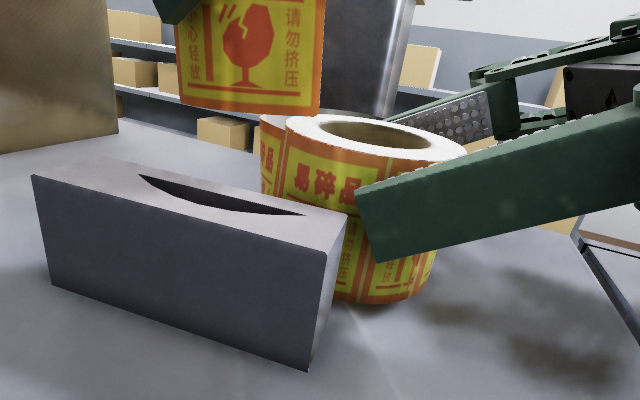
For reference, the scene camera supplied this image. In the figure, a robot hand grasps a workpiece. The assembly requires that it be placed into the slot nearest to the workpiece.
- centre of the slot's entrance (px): (208, 198)
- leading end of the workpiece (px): (240, 110)
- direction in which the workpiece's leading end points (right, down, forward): [-0.06, 0.93, 0.36]
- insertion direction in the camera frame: [-0.14, 0.91, 0.38]
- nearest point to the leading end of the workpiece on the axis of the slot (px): (209, 127)
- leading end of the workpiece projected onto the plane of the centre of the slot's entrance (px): (238, 166)
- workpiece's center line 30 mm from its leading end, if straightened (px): (245, 9)
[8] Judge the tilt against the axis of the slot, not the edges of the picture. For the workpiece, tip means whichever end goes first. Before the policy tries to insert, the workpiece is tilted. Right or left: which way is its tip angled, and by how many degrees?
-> Right, 4 degrees
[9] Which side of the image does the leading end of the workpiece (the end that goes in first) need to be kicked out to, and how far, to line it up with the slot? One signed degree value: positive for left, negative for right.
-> 4°
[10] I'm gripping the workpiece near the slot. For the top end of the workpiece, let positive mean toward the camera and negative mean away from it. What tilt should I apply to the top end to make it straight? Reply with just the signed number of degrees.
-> 2
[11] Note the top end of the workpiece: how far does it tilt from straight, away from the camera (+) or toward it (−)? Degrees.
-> 2°
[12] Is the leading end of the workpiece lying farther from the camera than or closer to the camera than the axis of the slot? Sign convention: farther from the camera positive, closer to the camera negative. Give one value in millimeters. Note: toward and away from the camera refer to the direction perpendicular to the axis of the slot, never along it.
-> 29.4
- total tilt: 5°
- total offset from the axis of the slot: 30.5 mm
